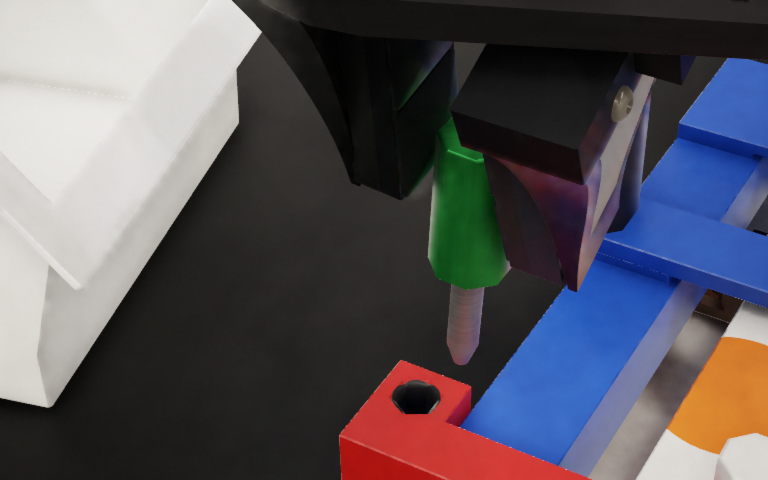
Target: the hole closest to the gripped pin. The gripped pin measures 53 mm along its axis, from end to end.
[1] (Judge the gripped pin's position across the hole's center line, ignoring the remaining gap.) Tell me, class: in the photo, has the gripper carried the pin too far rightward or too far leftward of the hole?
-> It has carried it too far rightward.
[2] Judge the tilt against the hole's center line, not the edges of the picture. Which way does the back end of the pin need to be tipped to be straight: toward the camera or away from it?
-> The back end needs to be tipped away from the camera.
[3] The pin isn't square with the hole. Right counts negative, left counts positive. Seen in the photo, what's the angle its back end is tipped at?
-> -3°
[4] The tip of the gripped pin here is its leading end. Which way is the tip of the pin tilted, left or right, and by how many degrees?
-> Left, 3 degrees
